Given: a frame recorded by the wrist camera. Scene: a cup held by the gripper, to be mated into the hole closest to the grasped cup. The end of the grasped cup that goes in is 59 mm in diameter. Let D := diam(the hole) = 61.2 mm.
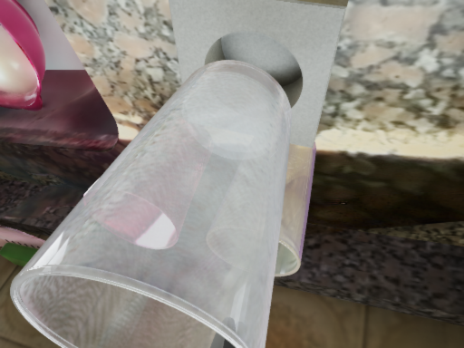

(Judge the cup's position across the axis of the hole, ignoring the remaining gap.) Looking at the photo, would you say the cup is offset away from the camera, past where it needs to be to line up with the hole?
No

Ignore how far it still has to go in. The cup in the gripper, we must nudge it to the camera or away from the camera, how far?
Away from the camera, 15.8 mm.

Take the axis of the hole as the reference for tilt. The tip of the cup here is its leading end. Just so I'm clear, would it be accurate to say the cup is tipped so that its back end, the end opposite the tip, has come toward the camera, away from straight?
Yes

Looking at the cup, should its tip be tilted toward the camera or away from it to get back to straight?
toward

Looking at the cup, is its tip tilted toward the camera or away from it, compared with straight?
away
